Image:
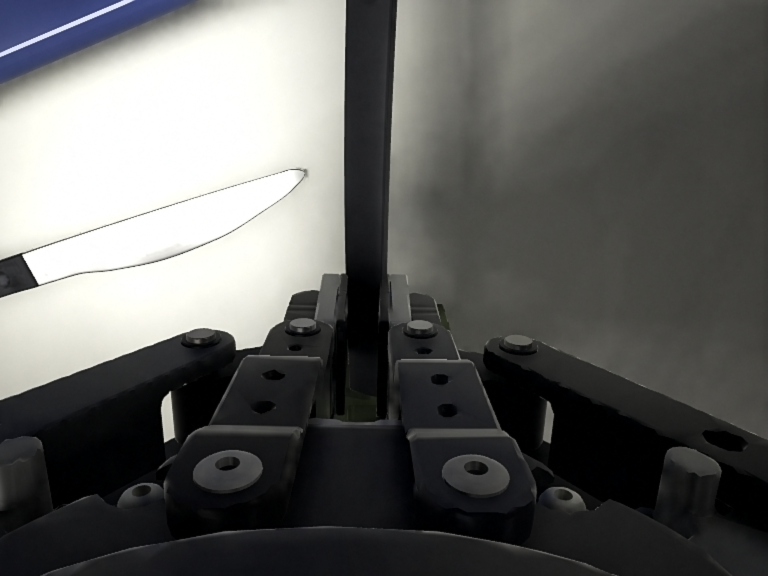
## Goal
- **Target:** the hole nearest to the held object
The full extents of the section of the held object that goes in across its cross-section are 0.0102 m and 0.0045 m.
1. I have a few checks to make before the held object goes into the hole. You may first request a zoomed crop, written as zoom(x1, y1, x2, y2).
zoom(260, 320, 440, 500)
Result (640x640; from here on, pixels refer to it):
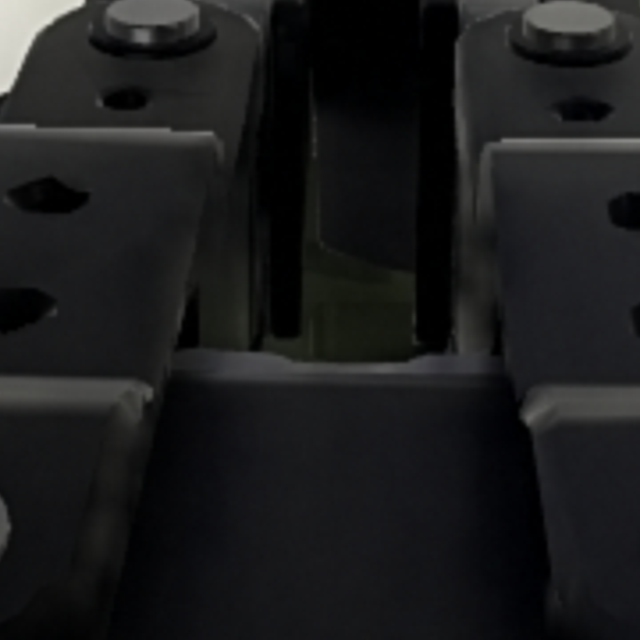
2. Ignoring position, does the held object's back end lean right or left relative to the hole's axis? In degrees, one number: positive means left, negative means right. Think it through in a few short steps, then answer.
Leading end at (380, 263)
10 mm back along its center line: (382, 148)
If it were straight, that would be at (383, 147)
The difference has a component of 0.3 px left
At about 13.23 px/mm, that's 0.3 / 13.23 = 0.0 mm
Its back end leans asin(0.0 / 10) = 0° that way
Final answer: 0
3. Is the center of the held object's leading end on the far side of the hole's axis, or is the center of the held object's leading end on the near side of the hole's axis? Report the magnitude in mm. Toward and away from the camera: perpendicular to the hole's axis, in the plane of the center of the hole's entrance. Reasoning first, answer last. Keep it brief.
Leading end at (380, 263), hole at (408, 333)
Gap along the axis ≈ 1.6 mm
Pushed straight in, it lands at (380, 282)
Its miss has a component of 50.4 px to the far side
Scale that way ≈ 6.97 px/mm
Offset = 50.4 / 6.97 = 7.2 mm
Final answer: Far side, 7.2 mm
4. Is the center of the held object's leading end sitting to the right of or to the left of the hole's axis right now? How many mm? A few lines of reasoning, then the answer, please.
Leading end at (380, 263), hole at (408, 333)
Gap along the axis ≈ 1.6 mm
Pushed straight in, it lands at (380, 282)
Its miss has a component of 29.7 px left
Scale that way ≈ 13.17 px/mm
Offset = 29.7 / 13.17 = 2.3 mm
Final answer: Left, 2.3 mm
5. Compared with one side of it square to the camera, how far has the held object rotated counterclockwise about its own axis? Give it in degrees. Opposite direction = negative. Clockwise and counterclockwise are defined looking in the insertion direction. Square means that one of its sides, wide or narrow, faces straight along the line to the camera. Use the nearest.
-26
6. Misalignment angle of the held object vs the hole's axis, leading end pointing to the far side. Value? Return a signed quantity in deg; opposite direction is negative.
1
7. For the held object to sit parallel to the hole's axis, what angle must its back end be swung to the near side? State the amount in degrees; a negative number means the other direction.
-1
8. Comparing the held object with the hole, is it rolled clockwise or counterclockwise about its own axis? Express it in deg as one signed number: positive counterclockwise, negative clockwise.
-27
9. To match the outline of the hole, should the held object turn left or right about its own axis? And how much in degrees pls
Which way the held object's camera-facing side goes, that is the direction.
Right, 27°
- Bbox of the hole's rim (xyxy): [309, 300, 508, 366]
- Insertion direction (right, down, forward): [-0.03, 0.94, 0.35]
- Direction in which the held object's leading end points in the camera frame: [-0.03, 0.93, 0.36]
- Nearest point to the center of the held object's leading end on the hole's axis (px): (409, 314)
